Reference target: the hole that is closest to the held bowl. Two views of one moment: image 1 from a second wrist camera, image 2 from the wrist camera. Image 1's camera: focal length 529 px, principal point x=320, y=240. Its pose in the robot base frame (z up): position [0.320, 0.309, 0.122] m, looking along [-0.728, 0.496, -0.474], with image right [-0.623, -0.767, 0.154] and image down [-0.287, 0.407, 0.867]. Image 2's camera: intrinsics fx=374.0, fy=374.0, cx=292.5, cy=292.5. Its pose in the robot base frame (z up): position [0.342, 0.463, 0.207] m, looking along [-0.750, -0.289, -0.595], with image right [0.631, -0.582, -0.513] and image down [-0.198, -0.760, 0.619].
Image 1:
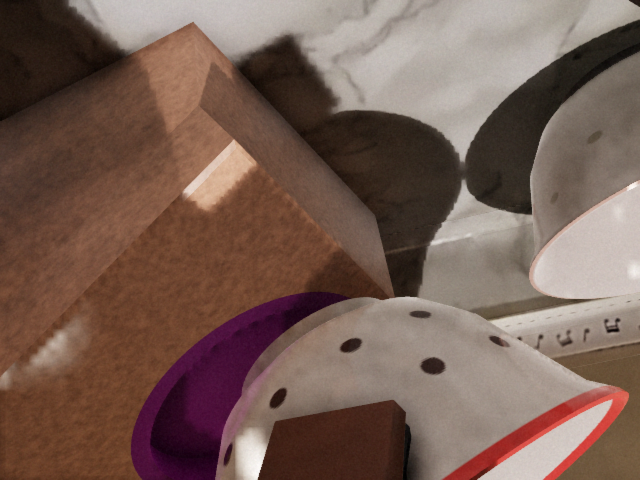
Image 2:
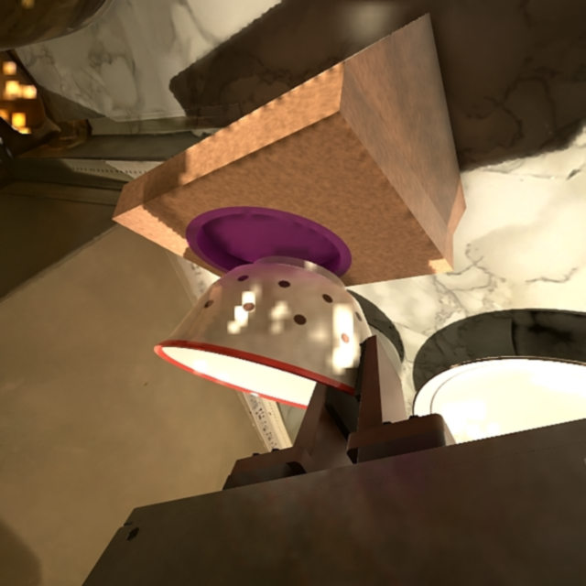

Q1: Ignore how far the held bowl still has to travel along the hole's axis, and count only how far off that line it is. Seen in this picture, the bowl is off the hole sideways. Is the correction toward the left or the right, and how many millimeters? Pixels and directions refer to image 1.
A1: Toward the left, 21.1 mm

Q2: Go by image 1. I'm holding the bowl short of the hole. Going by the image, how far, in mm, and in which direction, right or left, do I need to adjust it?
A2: 21.1 mm, left

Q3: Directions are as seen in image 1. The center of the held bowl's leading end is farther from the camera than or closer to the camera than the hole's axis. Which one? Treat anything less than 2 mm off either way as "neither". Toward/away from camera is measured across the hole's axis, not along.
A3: Closer

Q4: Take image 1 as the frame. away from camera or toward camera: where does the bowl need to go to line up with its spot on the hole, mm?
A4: away from camera, 9.6 mm

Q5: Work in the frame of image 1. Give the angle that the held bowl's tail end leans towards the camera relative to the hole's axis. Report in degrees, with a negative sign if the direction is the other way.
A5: -6

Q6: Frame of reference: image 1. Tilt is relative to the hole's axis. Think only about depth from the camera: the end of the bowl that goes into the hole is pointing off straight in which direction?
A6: Toward the camera

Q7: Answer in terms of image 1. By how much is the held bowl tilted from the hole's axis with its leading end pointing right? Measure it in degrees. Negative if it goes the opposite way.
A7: 4

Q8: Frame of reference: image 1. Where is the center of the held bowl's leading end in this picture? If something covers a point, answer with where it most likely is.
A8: x=321, y=359

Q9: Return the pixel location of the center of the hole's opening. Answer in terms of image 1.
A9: x=266, y=399

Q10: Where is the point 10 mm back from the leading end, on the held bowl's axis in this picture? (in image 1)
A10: x=337, y=385

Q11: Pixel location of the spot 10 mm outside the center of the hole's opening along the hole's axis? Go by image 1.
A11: x=281, y=423

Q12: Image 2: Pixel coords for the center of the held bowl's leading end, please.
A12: x=298, y=281

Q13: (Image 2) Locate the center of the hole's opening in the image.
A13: x=268, y=254

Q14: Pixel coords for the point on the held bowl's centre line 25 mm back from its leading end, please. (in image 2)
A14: x=286, y=322

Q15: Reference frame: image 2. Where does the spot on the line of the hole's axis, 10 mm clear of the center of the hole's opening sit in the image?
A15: x=265, y=271

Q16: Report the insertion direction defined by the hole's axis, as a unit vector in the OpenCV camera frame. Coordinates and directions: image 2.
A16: [0.14, -0.92, 0.36]

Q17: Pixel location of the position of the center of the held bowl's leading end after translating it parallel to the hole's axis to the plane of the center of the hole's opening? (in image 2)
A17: x=299, y=271

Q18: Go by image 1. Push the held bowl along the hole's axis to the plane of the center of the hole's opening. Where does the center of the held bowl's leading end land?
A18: x=310, y=346

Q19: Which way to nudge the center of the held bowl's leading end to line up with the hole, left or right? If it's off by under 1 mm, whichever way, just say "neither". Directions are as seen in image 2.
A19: Left

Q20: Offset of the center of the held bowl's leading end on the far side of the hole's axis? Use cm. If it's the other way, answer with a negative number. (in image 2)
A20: 1.44

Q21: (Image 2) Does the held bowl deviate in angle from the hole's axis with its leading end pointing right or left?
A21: Right

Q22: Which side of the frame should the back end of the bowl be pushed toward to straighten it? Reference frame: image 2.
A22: Right
